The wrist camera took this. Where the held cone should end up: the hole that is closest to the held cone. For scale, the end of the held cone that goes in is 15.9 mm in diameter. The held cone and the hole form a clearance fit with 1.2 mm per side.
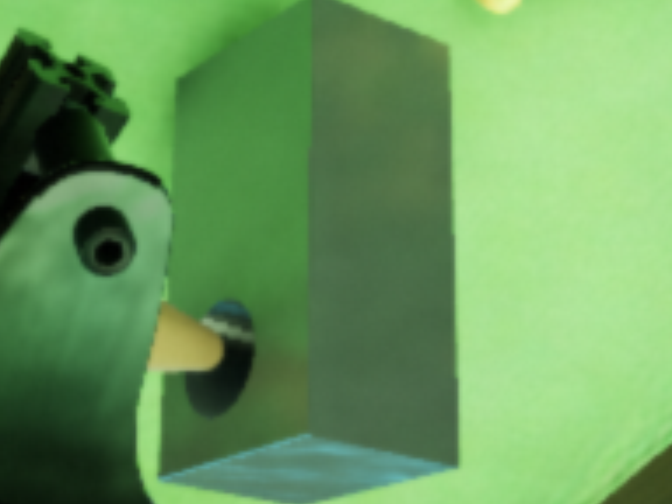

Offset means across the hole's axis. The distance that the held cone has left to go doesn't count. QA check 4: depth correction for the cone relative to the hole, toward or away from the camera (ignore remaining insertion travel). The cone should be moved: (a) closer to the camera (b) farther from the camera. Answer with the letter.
b

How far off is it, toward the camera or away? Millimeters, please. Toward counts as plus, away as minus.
+3.6 mm

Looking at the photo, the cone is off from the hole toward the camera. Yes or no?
Yes
